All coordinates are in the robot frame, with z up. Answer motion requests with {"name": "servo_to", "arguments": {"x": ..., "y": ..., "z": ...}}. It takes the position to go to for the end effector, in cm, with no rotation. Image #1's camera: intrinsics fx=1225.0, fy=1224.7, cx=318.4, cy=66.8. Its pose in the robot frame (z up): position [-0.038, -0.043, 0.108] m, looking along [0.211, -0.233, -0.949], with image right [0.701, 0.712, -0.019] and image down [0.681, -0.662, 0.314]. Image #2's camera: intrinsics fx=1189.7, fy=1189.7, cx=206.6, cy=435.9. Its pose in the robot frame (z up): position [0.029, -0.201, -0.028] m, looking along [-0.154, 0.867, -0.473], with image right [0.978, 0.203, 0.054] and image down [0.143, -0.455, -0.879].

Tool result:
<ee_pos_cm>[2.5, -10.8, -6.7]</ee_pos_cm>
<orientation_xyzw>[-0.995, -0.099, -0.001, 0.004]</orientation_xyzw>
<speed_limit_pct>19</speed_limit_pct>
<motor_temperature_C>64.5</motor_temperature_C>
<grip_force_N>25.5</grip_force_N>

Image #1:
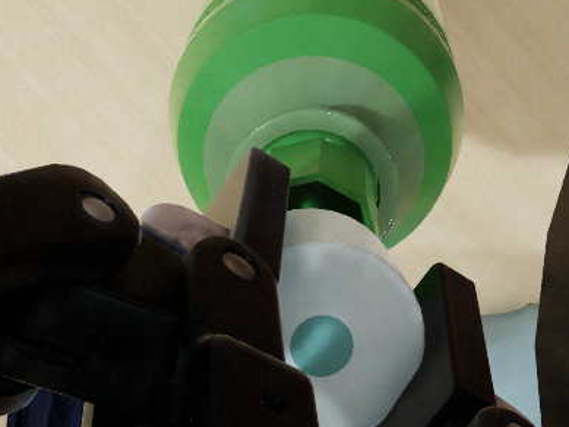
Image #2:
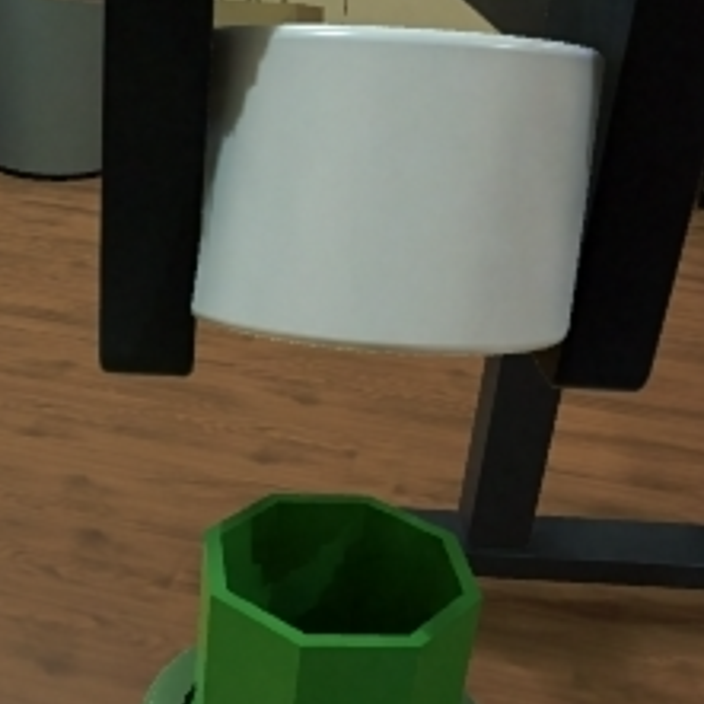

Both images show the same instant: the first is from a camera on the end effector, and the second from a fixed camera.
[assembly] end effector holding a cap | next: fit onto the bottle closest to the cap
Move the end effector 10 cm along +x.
{"name": "servo_to", "arguments": {"x": 12.5, "y": -10.8, "z": -6.7}}
